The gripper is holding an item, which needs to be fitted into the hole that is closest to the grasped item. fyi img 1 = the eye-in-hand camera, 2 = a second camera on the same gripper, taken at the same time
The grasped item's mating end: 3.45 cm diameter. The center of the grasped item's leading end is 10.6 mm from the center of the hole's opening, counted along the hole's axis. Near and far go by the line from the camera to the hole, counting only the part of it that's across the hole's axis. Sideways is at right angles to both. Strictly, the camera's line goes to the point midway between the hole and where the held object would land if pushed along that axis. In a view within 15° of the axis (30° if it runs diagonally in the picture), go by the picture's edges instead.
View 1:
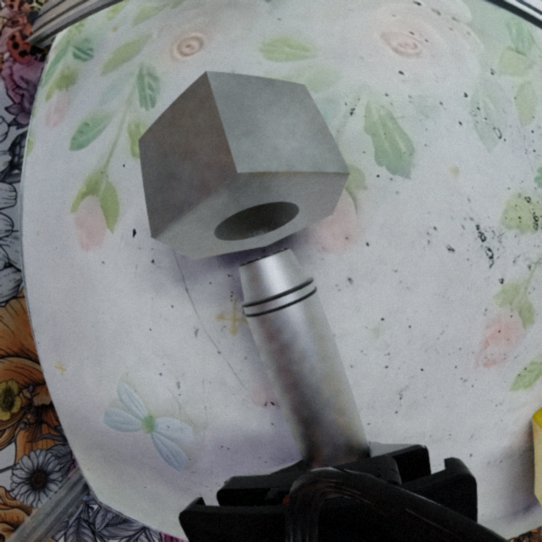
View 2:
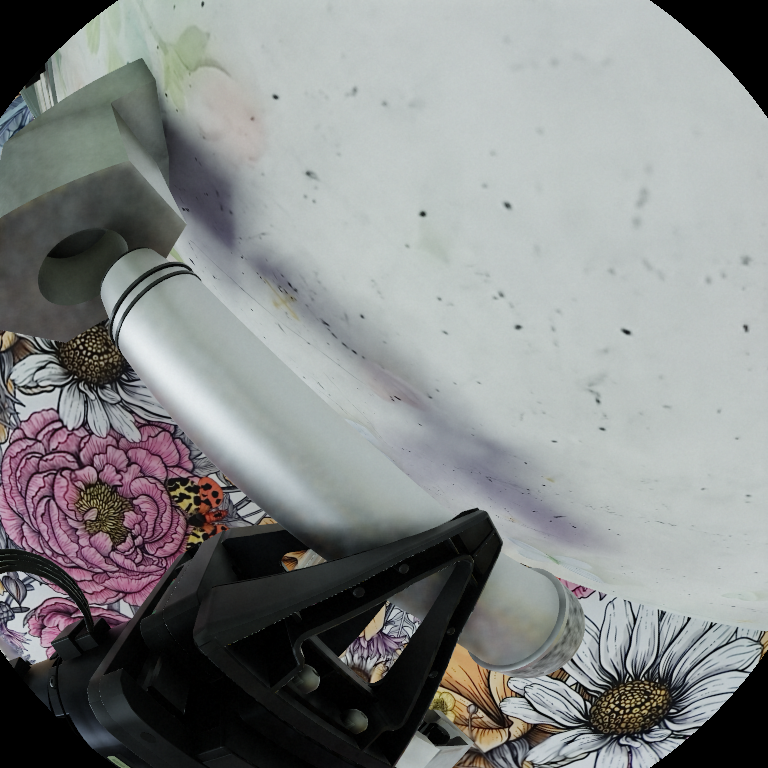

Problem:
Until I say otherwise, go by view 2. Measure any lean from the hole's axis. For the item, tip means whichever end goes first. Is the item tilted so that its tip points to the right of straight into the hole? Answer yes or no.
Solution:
no
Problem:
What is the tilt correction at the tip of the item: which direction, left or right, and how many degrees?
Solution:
Right, 12°
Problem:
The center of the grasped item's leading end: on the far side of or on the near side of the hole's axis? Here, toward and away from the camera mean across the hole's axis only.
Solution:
far side
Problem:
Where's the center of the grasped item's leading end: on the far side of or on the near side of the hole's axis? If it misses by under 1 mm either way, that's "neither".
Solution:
far side
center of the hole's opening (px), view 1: (257, 223)
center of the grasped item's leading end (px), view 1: (263, 256)
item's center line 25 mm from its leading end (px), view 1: (283, 308)
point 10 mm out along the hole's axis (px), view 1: (264, 246)
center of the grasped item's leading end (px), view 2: (129, 276)
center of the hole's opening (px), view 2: (83, 269)
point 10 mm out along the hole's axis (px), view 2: (90, 290)
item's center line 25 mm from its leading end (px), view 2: (167, 324)
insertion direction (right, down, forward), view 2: [-0.57, -0.82, -0.04]
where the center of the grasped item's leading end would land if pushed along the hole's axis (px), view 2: (121, 255)
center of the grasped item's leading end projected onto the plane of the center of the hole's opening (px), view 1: (257, 234)
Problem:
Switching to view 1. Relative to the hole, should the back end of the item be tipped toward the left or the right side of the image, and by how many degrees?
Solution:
Toward the left side, 3 degrees
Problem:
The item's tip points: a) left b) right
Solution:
a
